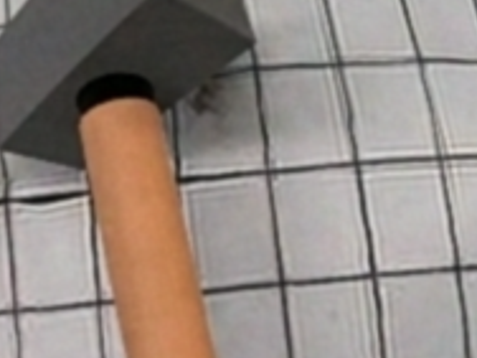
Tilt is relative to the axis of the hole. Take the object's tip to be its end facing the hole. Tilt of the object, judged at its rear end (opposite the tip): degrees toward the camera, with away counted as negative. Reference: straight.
-9°

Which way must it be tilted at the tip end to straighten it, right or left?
right
